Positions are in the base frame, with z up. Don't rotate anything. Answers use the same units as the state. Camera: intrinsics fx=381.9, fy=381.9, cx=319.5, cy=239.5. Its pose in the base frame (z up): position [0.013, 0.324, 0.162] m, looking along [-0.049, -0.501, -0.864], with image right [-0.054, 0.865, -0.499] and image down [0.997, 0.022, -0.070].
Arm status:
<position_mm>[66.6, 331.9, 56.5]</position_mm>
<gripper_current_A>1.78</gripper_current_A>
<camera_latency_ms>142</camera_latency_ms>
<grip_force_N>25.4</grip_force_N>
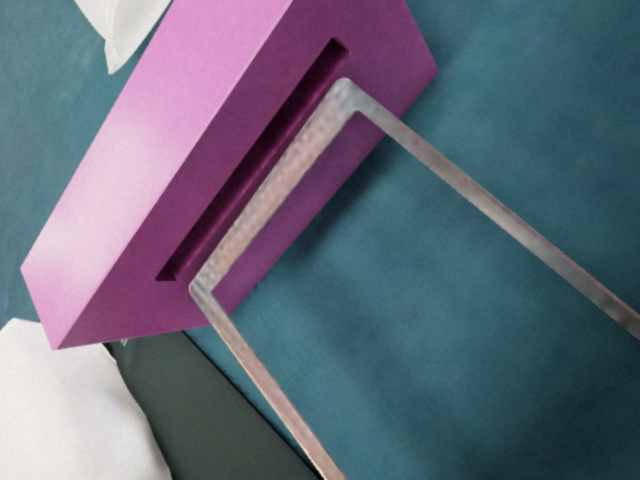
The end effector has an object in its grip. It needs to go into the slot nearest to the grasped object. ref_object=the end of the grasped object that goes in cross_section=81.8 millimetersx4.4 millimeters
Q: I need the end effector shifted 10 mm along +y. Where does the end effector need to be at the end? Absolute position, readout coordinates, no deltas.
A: [66.6, 341.9, 56.5]

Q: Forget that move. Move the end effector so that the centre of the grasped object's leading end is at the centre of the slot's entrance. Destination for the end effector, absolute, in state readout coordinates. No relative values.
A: [63.3, 332.4, 64.1]
